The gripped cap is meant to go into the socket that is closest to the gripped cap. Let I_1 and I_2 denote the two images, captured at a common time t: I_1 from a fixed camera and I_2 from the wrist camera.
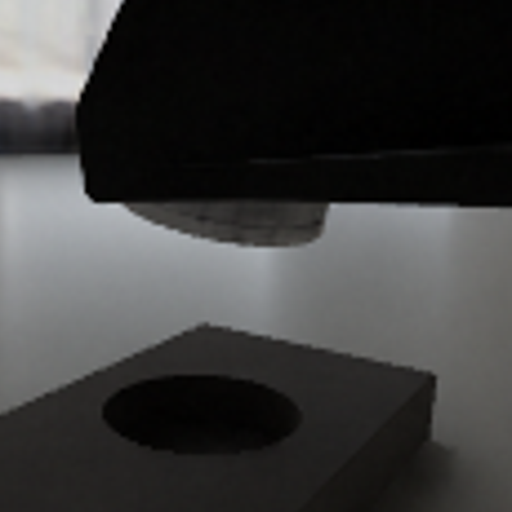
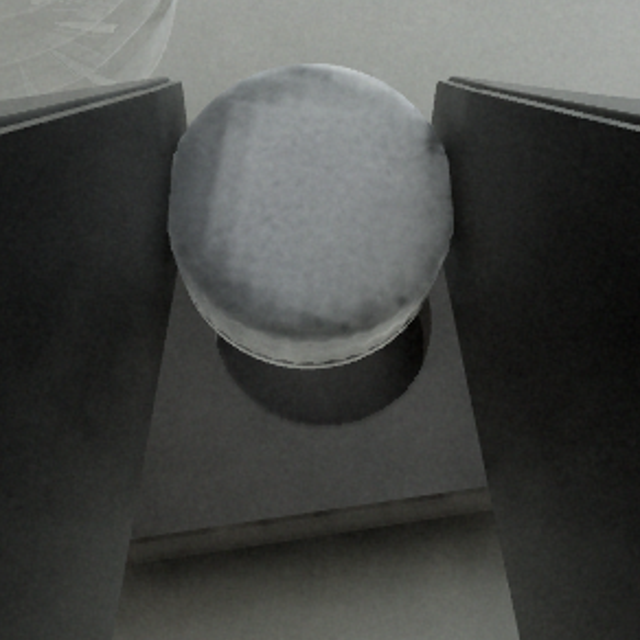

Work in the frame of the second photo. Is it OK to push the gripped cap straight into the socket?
Not yet. Tilt the gripped cap's back end 10.7° further from the camera, pivoting on its lower end. Shift the gripped cap 2 mm to the right and 4 mm further from the camera. Then push it straight in.
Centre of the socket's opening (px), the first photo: x=202, y=410
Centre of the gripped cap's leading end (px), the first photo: x=220, y=208
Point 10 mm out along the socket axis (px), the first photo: x=205, y=347
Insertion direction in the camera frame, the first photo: [-0.06, 0.96, 0.26]
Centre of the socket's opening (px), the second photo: x=323, y=314
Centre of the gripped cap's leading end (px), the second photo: x=309, y=232
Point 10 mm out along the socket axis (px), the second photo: x=326, y=284
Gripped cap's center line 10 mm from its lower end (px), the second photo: x=311, y=203
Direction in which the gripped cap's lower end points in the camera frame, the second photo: [-0.05, 0.44, 0.90]
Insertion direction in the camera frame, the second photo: [-0.06, 0.60, 0.80]
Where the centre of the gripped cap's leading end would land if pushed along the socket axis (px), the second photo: x=303, y=340
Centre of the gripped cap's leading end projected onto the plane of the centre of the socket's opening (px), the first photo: x=210, y=422
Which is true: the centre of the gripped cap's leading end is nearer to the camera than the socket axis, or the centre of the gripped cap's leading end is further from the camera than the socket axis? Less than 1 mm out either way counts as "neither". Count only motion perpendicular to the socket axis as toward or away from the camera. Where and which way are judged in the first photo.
Nearer
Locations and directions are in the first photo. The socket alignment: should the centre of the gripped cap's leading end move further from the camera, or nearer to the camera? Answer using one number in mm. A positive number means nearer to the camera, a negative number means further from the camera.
-4
